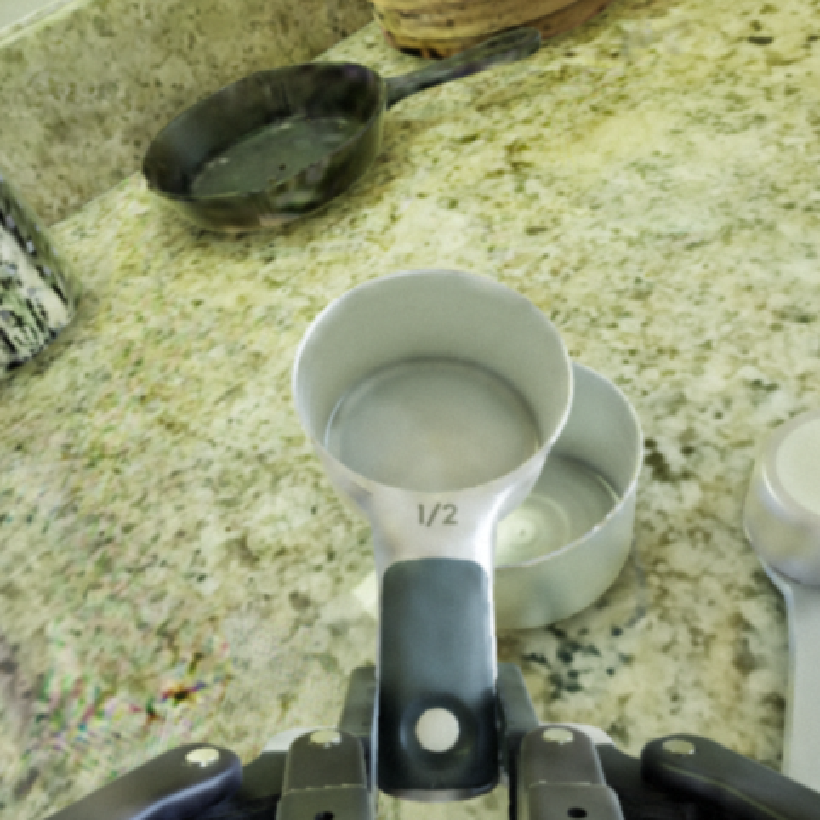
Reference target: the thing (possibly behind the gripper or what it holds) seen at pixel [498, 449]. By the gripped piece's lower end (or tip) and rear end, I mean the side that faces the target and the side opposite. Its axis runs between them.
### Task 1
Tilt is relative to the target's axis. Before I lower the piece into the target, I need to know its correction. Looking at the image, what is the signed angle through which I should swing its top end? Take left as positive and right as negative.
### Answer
11.5°
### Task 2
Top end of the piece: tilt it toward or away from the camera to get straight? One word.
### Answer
away
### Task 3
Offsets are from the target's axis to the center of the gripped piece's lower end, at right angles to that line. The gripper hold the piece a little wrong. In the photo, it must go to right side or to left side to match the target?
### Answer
Right side
